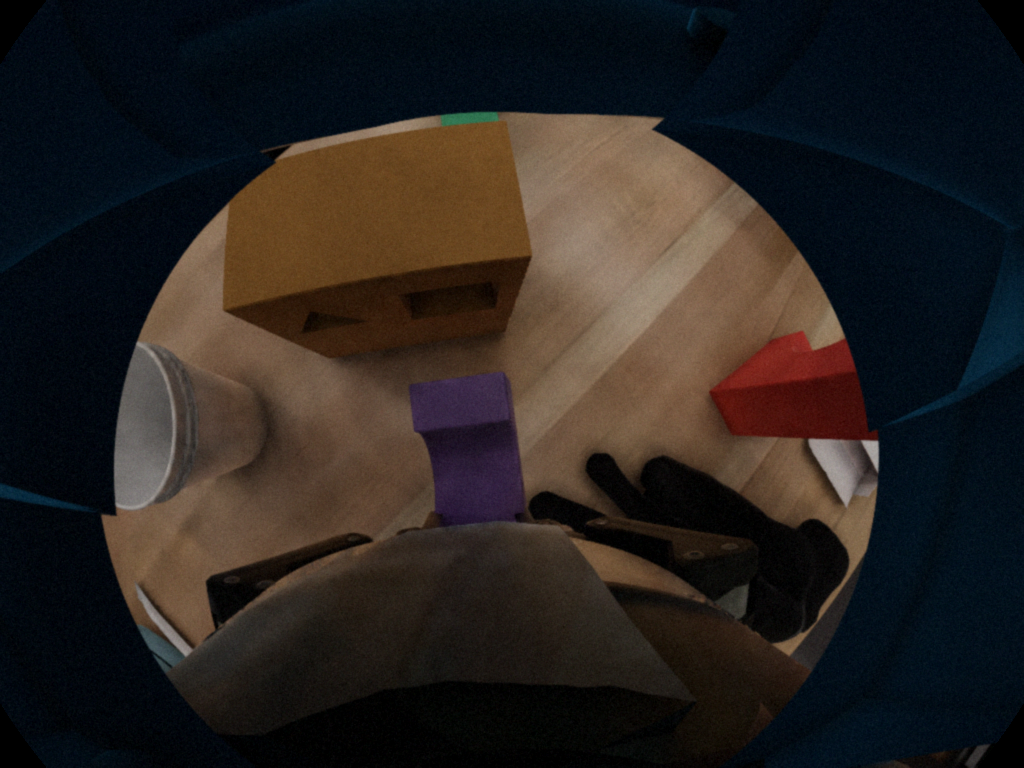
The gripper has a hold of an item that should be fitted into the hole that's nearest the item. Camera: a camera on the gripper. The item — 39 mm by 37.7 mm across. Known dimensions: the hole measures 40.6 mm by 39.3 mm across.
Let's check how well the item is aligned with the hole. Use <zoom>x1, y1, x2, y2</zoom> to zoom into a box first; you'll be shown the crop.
<zoom>250, 240, 640, 630</zoom>
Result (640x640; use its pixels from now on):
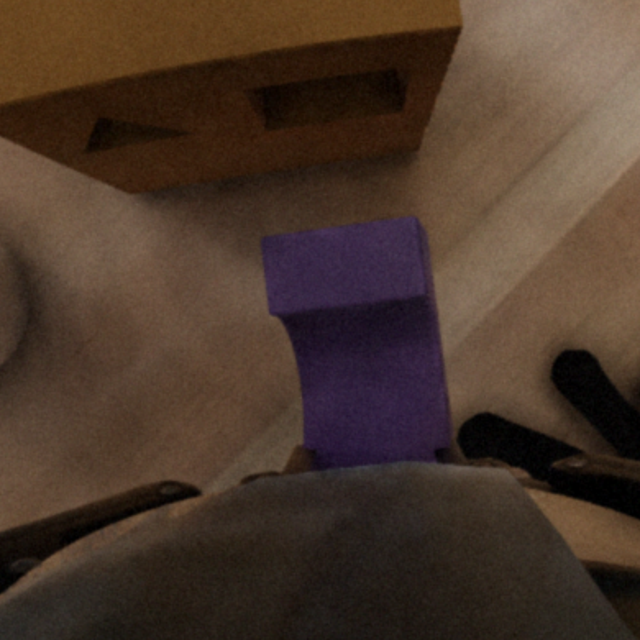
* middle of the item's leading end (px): (350, 232)
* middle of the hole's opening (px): (331, 101)
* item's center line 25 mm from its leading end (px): (362, 328)
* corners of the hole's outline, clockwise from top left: (242, 90), (412, 66), (403, 112), (267, 131)
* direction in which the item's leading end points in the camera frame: [-0.13, -0.99, 0.08]
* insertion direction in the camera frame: [-0.15, -0.99, 0.07]
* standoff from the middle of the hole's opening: 33.4 mm
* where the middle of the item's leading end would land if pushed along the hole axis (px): (333, 107)
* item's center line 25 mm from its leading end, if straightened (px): (364, 328)
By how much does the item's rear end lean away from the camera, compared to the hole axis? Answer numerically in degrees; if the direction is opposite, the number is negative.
-0.2
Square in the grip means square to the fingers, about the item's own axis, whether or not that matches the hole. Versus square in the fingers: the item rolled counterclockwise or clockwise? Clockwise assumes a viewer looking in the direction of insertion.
counterclockwise
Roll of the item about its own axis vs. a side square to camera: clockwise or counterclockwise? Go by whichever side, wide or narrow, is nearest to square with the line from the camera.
counterclockwise
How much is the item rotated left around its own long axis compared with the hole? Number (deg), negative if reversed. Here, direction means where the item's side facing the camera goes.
+8.0
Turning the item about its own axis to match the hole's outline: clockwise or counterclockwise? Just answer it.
clockwise
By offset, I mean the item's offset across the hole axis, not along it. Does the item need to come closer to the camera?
Yes.
